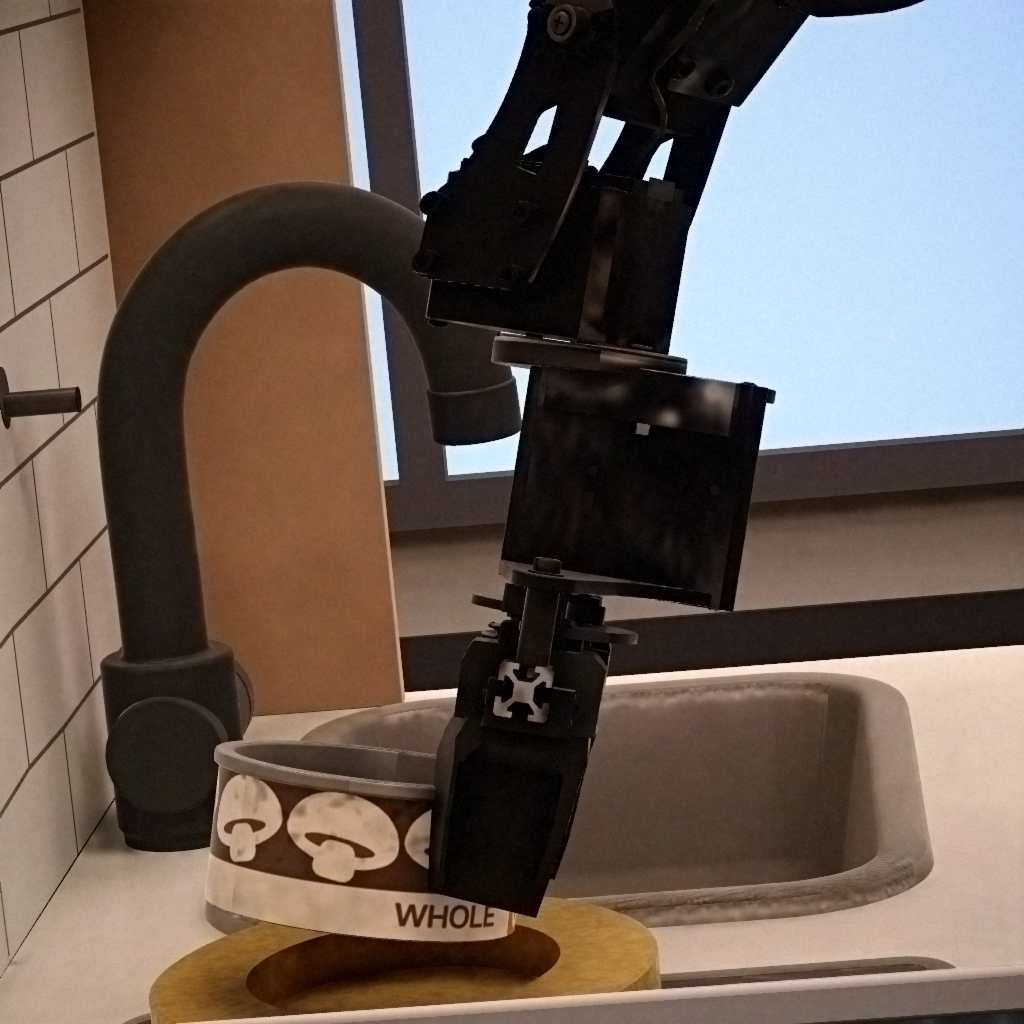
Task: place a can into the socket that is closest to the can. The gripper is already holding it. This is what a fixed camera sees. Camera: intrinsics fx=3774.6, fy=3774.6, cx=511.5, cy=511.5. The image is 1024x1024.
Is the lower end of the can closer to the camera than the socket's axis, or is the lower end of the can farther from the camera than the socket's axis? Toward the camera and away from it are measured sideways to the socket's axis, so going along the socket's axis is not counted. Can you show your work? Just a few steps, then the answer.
Leading end at (359, 913), socket at (403, 965)
Gap along the axis ≈ 13.8 mm
Pushed straight in, it lands at (366, 978)
Its miss has a component of 9.5 px closer to the camera
Scale that way ≈ 1.41 px/mm
Offset = 9.5 / 1.41 = 6.7 mm
Final answer: Closer

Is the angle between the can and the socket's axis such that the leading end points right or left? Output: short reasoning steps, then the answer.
Leading end at (359, 913)
30 mm back along its center line: (376, 767)
If it were straight, that would be at (344, 771)
The difference has a component of 31.3 px right
At about 4.94 px/mm, that's 31.3 / 4.94 = 6.3 mm
Its upper end leans asin(6.3 / 30) = 12° that way, so its leading end points left
Final answer: Left

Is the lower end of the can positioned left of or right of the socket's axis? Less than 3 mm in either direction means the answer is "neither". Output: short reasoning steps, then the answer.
Leading end at (359, 913), socket at (403, 965)
Gap along the axis ≈ 13.8 mm
Pushed straight in, it lands at (366, 978)
Its miss has a component of 38.0 px left
Scale that way ≈ 4.88 px/mm
Offset = 38.0 / 4.88 = 7.8 mm
Final answer: Left

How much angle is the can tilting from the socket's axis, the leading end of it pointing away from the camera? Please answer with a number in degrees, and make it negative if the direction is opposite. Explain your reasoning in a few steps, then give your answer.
If it were straight, the can would be seen about 74° from end-on
It's seen about 82° from end-on
Its upper end leans 82 - 74 = 8° farther from the camera, so its leading end points closer to the camera
Final answer: -8

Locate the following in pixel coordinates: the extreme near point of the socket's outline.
(408, 1012)

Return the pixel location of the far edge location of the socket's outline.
(398, 922)

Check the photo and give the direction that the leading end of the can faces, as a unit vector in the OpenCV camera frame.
[-0.11, 0.99, 0.04]

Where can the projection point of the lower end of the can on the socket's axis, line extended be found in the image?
(396, 900)
